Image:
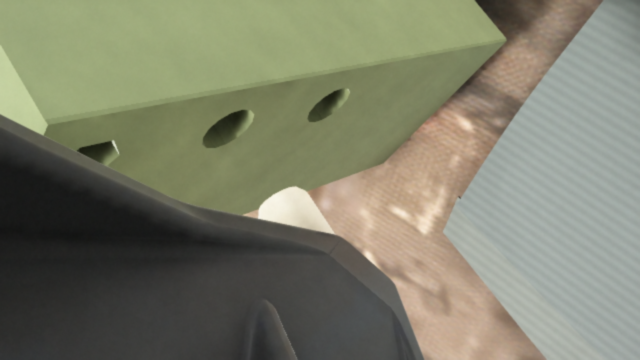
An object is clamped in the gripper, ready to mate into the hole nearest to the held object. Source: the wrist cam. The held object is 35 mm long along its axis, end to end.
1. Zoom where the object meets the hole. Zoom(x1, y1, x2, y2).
zoom(170, 50, 360, 240)
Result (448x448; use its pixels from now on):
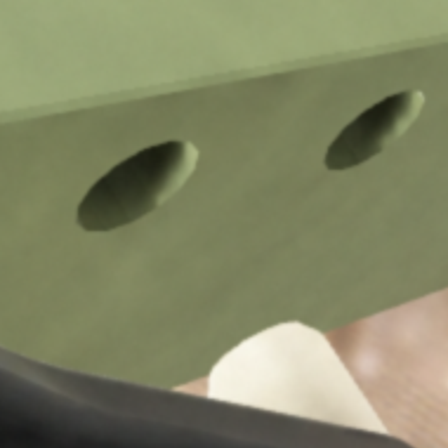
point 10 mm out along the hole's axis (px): (221, 311)
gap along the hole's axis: 13.5 mm
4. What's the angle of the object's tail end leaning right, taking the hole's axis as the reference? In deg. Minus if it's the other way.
-1
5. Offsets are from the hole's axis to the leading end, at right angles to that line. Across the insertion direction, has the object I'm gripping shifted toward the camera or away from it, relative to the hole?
It has shifted toward the camera.
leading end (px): (251, 346)
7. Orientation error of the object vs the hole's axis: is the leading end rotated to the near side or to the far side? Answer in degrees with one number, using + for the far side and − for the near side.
-2
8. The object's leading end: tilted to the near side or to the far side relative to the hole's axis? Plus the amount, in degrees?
near side, 2°
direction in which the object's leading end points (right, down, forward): [-0.54, -0.81, 0.22]
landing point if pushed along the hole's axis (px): (136, 175)
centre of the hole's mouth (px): (137, 187)
